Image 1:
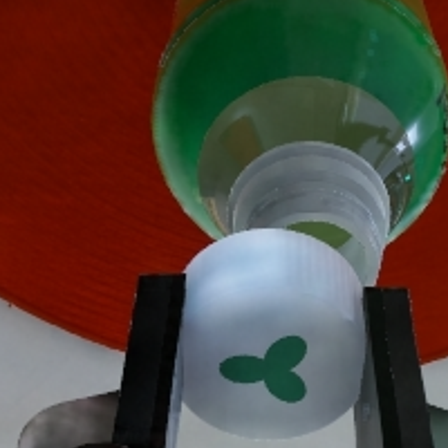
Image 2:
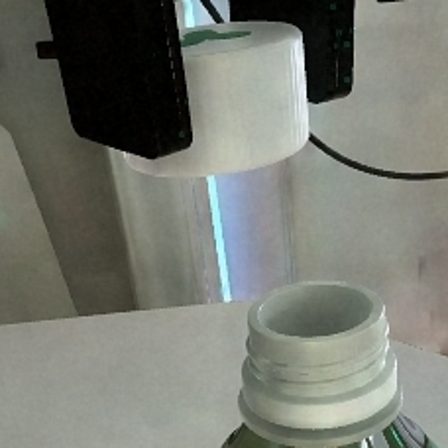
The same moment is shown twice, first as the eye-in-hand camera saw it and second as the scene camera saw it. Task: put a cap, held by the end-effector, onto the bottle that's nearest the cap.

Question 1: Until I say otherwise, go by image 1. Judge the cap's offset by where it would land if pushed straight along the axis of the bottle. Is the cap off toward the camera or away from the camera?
toward the camera

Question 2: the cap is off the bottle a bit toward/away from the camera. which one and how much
toward, 12.5 mm

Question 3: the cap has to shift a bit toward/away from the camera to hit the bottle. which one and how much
away, 12.5 mm

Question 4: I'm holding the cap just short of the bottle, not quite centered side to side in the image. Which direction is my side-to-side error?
Leftward.

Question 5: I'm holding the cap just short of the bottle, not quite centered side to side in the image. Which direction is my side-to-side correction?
Rightward.

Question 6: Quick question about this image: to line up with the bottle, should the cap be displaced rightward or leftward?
It should be displaced rightward.
